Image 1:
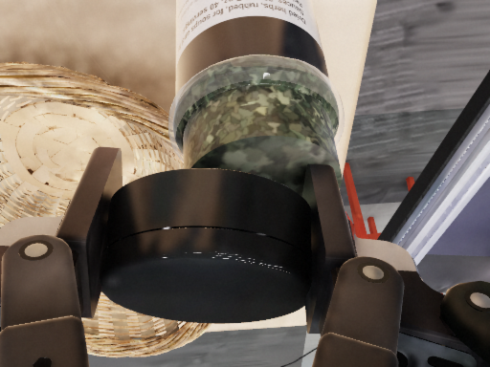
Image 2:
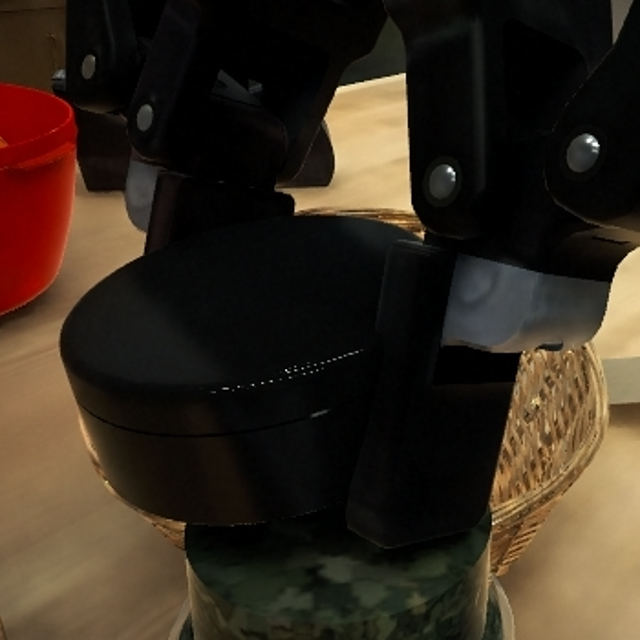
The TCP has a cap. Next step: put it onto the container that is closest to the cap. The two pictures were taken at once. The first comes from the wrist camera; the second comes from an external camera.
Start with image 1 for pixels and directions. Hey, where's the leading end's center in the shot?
[211, 218]

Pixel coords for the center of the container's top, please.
[262, 188]

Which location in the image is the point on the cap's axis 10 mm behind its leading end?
[209, 256]

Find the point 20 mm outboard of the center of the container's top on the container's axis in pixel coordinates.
[269, 254]

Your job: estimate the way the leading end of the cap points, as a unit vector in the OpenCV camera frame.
[0.02, -0.88, 0.48]

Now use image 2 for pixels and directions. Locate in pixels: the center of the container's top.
[342, 516]

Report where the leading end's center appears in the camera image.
[286, 408]

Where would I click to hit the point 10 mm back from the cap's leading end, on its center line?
[271, 348]

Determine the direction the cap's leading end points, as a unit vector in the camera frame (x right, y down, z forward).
[0.07, 0.87, 0.49]

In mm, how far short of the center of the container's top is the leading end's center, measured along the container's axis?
10.7 mm

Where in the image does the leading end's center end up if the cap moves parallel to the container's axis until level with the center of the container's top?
[289, 470]

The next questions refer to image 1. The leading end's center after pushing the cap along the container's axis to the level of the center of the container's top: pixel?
[209, 183]

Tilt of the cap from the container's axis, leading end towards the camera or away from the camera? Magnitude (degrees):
8° towards

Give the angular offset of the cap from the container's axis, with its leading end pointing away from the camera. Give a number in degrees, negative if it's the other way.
-8

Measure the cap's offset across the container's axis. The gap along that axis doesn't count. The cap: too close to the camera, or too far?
Too close

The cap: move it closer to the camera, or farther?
Farther

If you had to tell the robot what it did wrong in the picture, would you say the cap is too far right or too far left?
I'd say it's too far left.

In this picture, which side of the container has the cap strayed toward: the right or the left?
It has strayed toward the left.

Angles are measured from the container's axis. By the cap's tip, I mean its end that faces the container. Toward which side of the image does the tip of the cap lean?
Right

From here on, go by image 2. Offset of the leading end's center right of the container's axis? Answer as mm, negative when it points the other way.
-7.1

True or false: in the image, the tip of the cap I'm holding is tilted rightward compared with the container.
True
